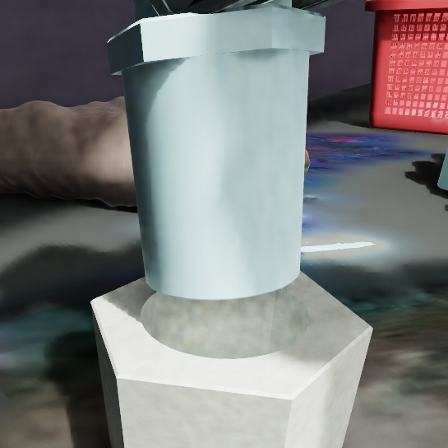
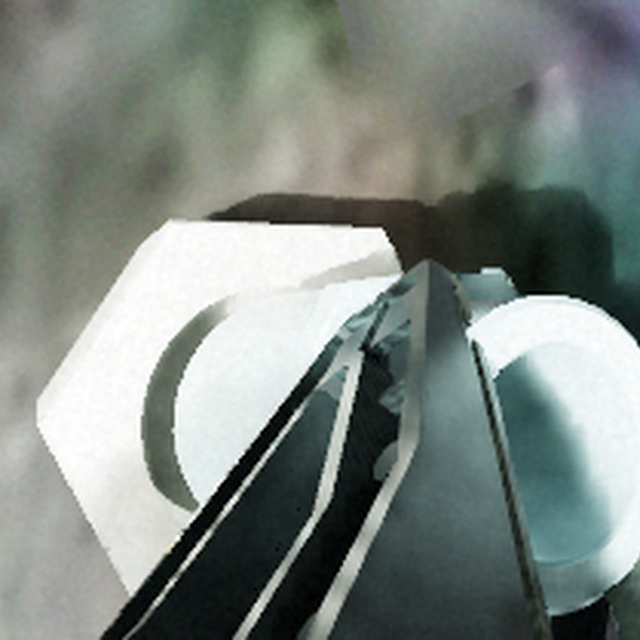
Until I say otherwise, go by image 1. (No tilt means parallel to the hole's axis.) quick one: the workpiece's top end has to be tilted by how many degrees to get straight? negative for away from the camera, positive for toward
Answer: +7°
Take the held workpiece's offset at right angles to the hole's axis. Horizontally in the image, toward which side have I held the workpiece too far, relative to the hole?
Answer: The left.
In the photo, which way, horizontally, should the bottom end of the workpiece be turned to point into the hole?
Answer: Left
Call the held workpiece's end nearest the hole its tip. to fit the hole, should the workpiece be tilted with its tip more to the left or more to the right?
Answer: left
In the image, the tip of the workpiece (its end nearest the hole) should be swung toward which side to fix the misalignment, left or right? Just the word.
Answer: left
